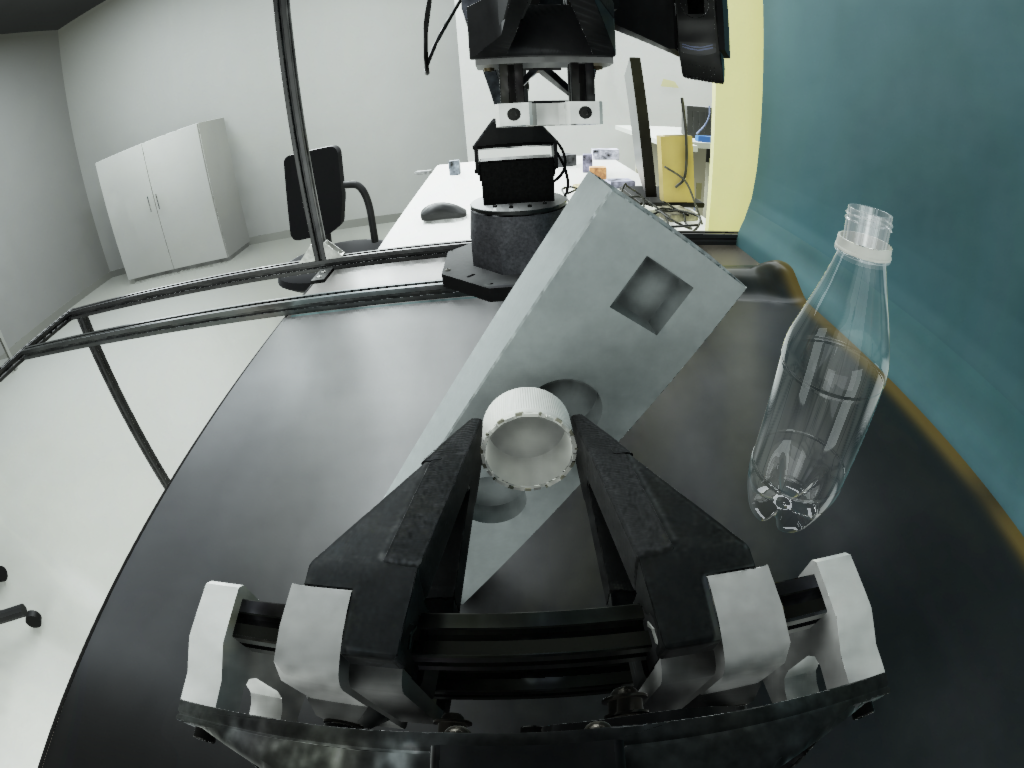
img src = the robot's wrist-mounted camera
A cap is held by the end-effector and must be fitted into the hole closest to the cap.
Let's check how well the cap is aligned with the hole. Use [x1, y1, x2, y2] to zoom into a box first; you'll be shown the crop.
[360, 250, 680, 570]
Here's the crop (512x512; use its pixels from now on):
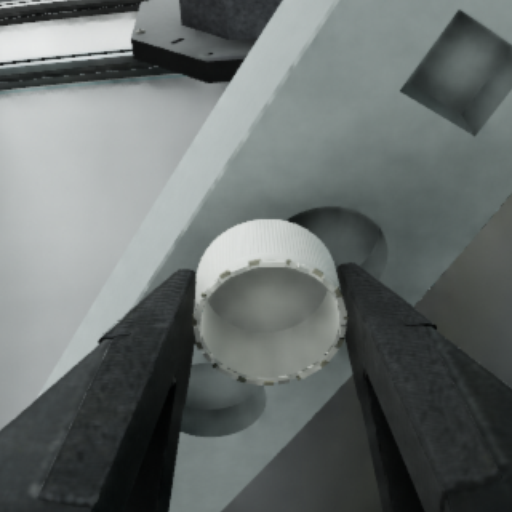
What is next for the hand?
Swing the cap's rear end 6 deg away from the camera, pivoting on its leading end. Move the cap 13.8 mm right and 11.3 mm away from the camera. Then push it straight in.
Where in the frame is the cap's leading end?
[265, 276]
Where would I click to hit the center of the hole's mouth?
[324, 260]
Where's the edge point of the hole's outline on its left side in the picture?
[261, 271]
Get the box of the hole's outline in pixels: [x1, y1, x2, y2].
[260, 206, 387, 309]
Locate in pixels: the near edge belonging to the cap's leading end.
[254, 217]
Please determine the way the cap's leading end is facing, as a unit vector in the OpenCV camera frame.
[-0.03, -0.47, 0.88]
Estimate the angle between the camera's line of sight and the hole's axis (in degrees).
38
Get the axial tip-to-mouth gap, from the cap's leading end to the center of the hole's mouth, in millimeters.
16.3
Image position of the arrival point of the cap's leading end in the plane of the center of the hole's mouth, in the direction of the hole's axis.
[260, 232]
